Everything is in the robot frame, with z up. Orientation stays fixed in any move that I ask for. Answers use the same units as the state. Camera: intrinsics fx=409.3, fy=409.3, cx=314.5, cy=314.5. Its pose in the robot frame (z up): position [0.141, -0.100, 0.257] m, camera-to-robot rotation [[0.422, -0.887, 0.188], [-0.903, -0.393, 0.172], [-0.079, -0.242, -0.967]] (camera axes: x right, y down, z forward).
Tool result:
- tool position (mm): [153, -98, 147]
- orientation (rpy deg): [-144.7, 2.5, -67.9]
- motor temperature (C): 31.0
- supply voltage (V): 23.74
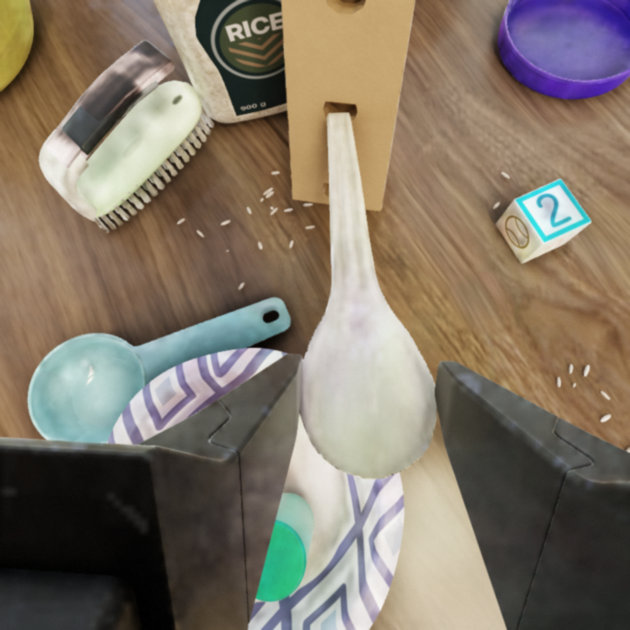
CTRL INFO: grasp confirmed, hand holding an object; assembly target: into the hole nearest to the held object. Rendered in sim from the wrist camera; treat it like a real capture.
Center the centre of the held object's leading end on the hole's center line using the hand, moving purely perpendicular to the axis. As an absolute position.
[153, -98, 147]
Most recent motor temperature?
31.0 C
